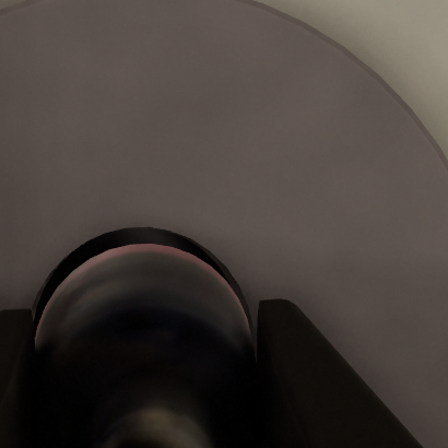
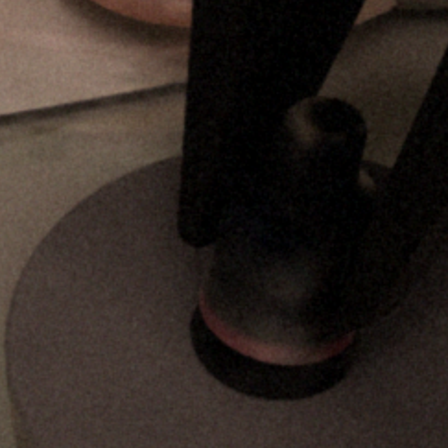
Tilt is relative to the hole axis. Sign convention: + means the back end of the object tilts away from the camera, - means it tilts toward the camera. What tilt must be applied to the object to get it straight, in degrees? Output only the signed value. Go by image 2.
-10.0

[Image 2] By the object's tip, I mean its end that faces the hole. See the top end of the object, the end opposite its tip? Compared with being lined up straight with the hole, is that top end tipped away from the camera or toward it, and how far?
Away from the camera, 10.0 degrees.

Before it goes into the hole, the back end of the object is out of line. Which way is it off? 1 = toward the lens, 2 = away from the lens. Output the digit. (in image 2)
2

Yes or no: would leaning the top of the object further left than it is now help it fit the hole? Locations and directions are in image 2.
yes

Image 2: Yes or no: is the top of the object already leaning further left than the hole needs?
no
